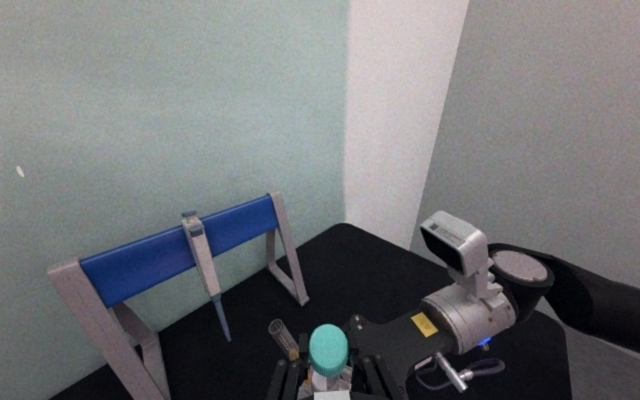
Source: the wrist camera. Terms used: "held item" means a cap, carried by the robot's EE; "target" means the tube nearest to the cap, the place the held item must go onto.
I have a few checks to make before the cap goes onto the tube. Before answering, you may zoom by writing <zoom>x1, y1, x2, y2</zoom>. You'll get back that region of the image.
<zoom>270, 300, 370, 400</zoom>
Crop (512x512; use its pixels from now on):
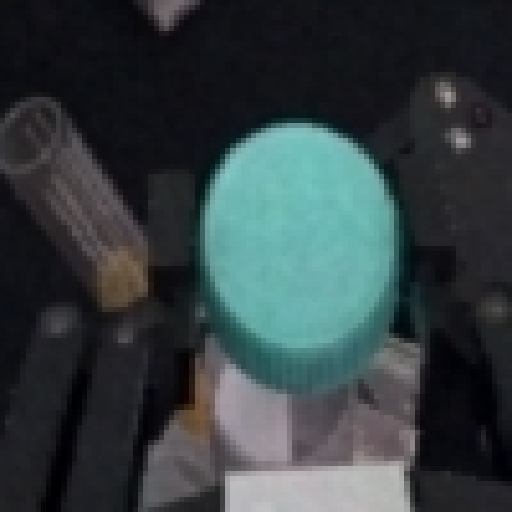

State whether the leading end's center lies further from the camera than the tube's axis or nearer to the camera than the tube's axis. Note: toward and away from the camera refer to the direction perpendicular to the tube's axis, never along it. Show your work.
Leading end at (297, 264), tube at (279, 367)
Gap along the axis ≈ 29.2 mm
Pushed straight on, it lands at (298, 350)
Its miss has a component of 17.1 px further from the camera
Scale that way ≈ 6.79 px/mm
Offset = 17.1 / 6.79 = 2.5 mm
=> Further

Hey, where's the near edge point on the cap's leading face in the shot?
(300, 396)

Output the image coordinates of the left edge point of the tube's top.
(201, 366)

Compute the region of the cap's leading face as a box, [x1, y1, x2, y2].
[197, 154, 399, 395]

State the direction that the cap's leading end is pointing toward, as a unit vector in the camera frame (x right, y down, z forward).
[0.01, 0.85, 0.53]

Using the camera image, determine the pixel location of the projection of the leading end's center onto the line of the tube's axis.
(277, 281)
